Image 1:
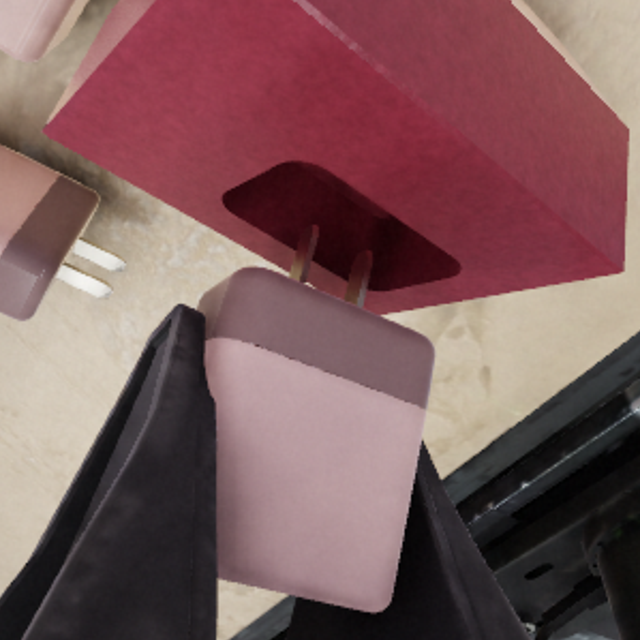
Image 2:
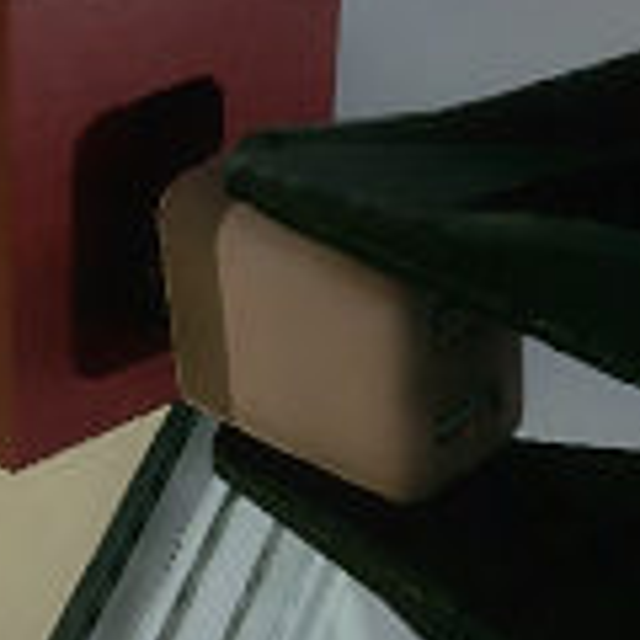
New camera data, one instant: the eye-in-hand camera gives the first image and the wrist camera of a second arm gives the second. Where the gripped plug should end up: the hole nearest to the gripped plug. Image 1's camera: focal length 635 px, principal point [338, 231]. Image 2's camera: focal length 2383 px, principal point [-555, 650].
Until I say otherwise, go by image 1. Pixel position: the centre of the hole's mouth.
[342, 236]
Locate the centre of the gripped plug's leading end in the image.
[338, 240]
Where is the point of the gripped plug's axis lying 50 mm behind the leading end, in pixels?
[272, 503]
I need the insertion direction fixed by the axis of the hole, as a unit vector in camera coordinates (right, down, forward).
[0.24, -0.86, 0.46]
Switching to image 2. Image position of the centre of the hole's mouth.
[147, 231]
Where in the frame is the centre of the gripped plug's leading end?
[152, 230]
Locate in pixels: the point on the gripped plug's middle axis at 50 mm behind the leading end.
[400, 337]
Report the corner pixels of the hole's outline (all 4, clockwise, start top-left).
[71, 124], [225, 64], [216, 329], [71, 392]
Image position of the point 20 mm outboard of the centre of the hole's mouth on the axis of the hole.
[241, 267]
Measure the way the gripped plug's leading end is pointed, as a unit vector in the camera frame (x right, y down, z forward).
[-0.49, -0.44, 0.76]
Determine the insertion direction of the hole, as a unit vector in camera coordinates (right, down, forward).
[-0.49, -0.41, 0.77]
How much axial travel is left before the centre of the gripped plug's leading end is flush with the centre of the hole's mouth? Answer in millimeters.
1.1 mm
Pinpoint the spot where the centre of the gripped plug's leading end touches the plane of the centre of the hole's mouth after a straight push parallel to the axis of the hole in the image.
[147, 229]
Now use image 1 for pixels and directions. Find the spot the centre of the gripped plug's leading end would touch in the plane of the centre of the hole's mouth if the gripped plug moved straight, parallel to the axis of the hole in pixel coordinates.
[340, 235]
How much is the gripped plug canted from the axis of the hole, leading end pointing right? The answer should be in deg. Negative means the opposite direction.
-1
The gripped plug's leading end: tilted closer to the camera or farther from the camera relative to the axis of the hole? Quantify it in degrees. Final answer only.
closer, 1°
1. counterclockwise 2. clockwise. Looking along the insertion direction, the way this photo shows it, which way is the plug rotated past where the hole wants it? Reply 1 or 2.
1
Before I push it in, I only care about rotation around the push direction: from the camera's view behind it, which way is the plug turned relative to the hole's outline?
Counterclockwise
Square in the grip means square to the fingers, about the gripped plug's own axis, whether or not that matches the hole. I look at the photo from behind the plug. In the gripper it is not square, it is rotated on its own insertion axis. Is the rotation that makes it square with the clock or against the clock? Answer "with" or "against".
with
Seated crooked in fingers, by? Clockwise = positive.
-10°
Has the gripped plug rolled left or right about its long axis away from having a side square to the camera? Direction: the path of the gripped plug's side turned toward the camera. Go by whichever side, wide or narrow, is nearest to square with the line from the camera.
right
